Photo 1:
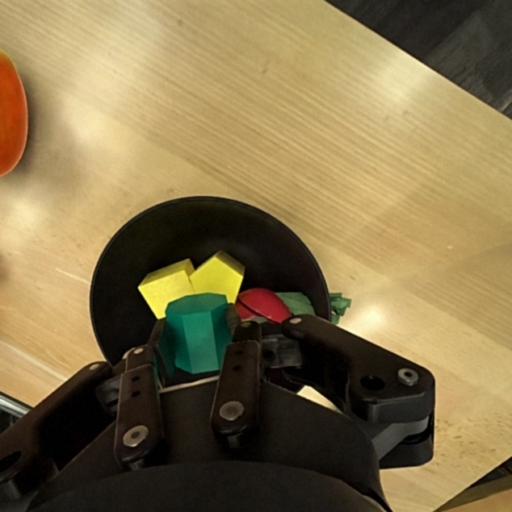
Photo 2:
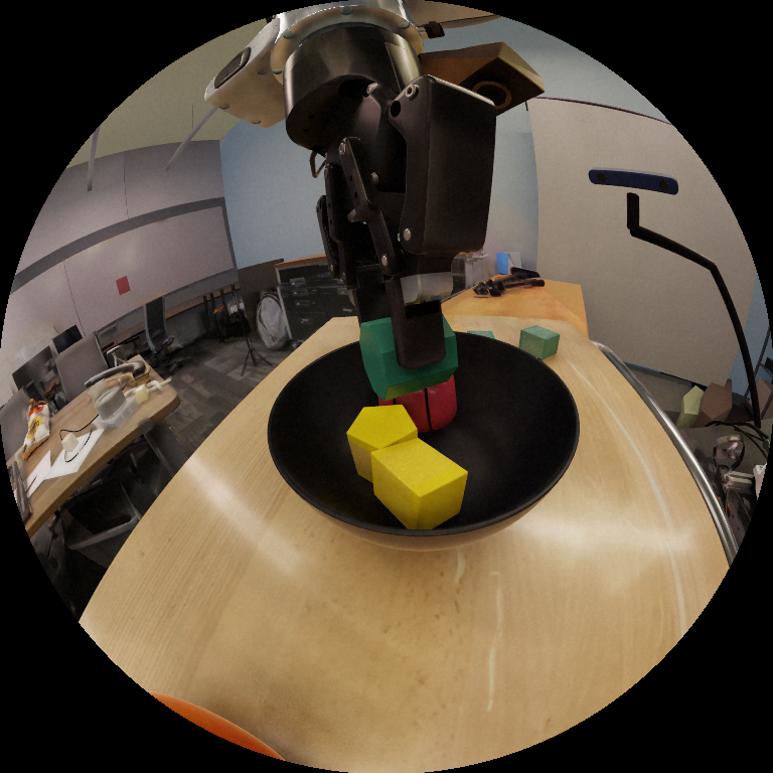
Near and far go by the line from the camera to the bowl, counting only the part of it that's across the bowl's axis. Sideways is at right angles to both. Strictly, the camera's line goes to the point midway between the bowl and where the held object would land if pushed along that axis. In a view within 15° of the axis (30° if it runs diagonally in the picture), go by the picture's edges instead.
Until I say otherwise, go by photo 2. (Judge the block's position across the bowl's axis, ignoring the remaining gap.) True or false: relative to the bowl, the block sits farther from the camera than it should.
False
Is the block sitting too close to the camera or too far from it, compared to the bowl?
Too close
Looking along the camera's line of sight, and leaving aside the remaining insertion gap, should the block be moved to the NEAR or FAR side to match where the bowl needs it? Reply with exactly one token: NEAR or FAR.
FAR
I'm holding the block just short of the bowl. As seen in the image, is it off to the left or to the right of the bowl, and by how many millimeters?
To the left, 6 mm
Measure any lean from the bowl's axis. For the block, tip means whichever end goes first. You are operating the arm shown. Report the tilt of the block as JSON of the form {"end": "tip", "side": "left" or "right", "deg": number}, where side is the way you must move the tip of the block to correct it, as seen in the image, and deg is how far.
{"end": "tip", "side": "left", "deg": 4}
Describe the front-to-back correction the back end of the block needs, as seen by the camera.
Leaning toward the camera
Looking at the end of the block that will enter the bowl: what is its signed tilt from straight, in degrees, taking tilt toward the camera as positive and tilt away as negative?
10°
